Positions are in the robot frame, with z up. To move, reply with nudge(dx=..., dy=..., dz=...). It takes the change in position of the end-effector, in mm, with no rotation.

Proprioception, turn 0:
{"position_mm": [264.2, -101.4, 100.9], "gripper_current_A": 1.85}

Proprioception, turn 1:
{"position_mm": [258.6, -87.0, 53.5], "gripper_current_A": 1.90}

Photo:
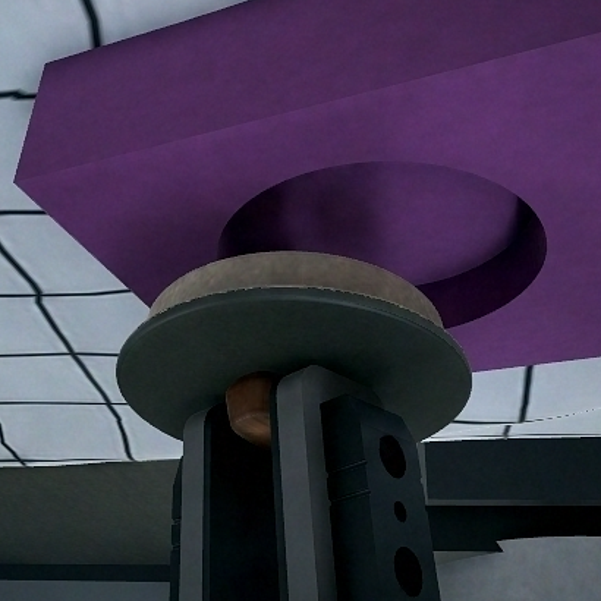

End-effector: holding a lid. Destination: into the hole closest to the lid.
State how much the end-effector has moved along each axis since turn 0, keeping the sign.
[-5.6, 14.4, -47.4]

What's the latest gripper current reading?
1.90 A
